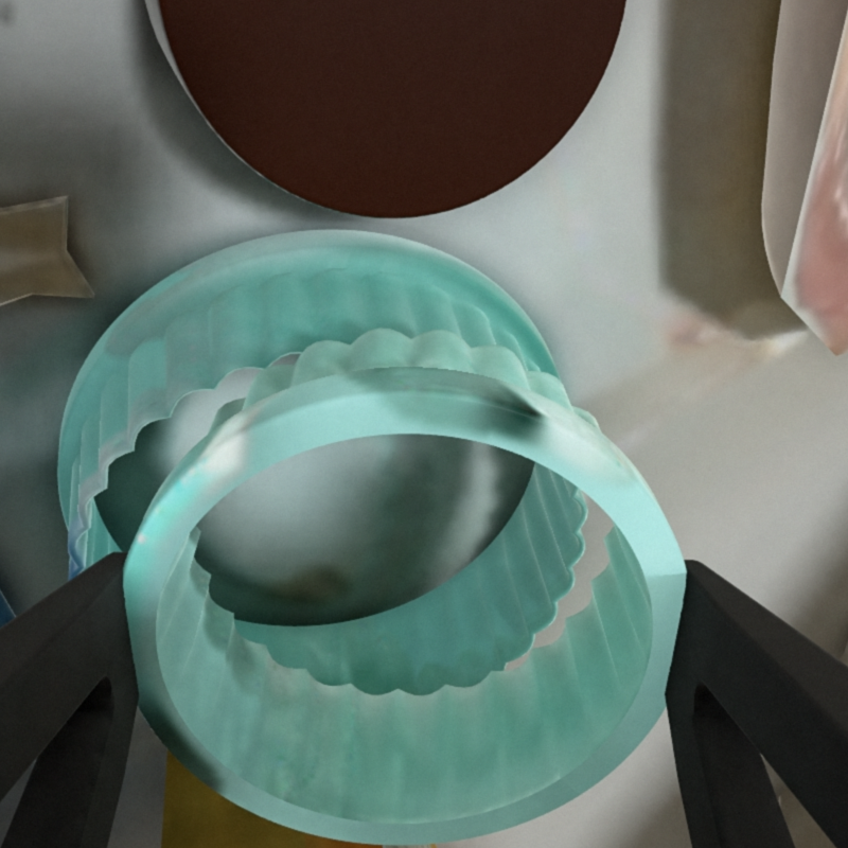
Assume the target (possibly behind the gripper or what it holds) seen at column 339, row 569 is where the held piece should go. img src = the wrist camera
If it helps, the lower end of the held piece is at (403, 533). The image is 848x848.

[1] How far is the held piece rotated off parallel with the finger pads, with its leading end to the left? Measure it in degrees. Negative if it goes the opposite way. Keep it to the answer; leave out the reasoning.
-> 1
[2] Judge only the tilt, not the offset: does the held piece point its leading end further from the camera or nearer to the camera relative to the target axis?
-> Further
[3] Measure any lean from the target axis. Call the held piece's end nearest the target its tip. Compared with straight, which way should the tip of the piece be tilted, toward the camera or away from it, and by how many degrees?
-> Toward the camera, 4°
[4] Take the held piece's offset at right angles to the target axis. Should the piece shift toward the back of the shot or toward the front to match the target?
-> Toward the back
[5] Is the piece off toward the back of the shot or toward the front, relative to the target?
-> Toward the front
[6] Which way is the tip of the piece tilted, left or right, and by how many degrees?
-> Right, 8 degrees
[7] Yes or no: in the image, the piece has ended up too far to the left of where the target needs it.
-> No
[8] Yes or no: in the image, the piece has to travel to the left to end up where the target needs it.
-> Yes
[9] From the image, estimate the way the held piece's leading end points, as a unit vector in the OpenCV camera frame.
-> [-0.03, -0.47, 0.88]
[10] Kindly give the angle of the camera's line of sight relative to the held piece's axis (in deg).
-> 35 degrees
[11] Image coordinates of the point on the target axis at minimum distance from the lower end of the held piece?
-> (348, 622)
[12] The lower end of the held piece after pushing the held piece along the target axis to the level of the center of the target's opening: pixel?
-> (391, 484)
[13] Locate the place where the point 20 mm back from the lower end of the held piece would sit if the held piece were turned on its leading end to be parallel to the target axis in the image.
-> (429, 632)
